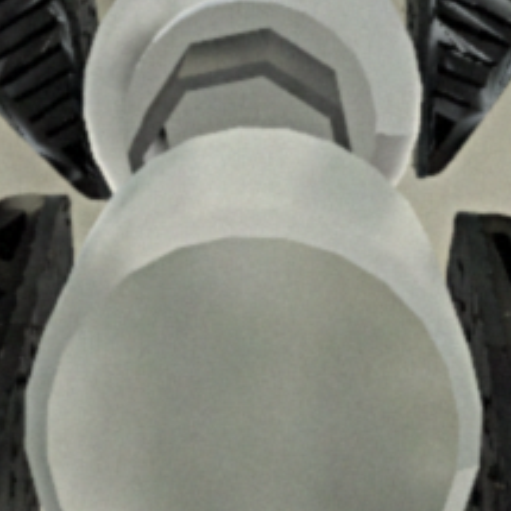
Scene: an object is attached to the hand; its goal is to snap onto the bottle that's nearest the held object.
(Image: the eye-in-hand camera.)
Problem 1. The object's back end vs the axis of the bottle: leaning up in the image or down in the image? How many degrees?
up, 0.1 degrees
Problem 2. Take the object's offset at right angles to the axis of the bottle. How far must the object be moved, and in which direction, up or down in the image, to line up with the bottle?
3.0 mm up
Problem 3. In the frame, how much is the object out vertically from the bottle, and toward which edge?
3.0 mm, toward the bottom edge
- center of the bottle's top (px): [243, 175]
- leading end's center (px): [257, 308]
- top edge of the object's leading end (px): [258, 126]
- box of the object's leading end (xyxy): [75, 127, 442, 483]
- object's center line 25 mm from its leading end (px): [252, 428]
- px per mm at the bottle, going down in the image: 10.6
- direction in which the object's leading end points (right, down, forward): [0.03, -0.14, 0.99]
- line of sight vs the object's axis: 16.4 degrees
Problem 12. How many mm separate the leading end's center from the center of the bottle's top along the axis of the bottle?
Can't tell exactly when looking along the axis: probably 21 to 37 mm. A side view would settle it.
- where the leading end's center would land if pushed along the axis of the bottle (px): [262, 206]
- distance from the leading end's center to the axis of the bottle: 3.4 mm
